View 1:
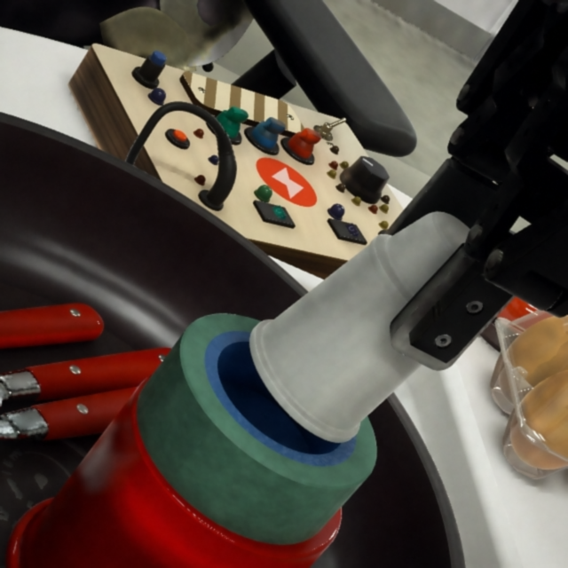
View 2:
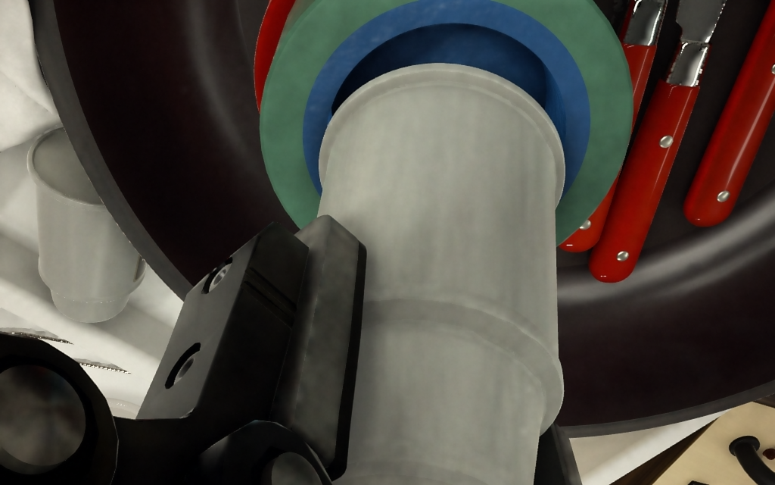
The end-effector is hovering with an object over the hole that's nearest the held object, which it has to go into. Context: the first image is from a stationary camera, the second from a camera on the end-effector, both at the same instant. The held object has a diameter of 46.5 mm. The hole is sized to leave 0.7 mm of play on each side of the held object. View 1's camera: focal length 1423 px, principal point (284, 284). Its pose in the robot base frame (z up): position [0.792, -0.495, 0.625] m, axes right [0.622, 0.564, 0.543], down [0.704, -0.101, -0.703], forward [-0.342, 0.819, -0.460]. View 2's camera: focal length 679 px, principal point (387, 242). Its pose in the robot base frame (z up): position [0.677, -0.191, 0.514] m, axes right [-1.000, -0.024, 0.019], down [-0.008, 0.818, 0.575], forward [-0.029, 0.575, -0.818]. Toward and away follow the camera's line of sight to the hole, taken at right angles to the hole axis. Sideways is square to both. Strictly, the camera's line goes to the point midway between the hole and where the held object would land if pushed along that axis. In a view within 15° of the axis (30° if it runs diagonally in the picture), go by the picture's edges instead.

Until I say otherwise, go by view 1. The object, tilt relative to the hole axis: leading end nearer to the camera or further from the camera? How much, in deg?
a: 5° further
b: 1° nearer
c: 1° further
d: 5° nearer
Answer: d

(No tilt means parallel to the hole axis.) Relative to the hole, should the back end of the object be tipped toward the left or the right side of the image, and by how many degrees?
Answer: Toward the left side, 9 degrees

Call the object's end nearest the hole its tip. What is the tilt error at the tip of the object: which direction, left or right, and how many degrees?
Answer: Left, 9°

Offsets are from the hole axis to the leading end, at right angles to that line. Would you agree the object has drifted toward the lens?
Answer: No

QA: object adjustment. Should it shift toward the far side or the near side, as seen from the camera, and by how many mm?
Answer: Near side, 1.7 mm
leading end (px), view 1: (302, 382)
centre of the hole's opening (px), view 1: (281, 396)
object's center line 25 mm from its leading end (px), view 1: (358, 335)
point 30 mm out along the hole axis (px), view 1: (334, 331)
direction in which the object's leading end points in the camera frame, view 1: [-0.69, 0.61, 0.39]
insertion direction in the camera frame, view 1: [-0.54, 0.70, 0.46]
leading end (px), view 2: (440, 172)
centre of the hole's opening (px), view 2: (446, 143)
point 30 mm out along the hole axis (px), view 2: (462, 226)
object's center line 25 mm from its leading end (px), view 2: (431, 262)
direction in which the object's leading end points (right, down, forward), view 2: [0.11, -0.67, 0.73]
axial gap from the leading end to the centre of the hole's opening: 7.8 mm
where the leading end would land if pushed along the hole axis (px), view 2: (436, 153)
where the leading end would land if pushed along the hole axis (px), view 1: (289, 399)

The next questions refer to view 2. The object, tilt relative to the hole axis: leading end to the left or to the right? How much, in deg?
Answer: 9° right

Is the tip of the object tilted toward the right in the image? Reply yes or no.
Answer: yes

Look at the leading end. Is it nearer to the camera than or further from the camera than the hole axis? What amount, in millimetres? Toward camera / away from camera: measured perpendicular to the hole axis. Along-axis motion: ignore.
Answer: 1.9 mm further
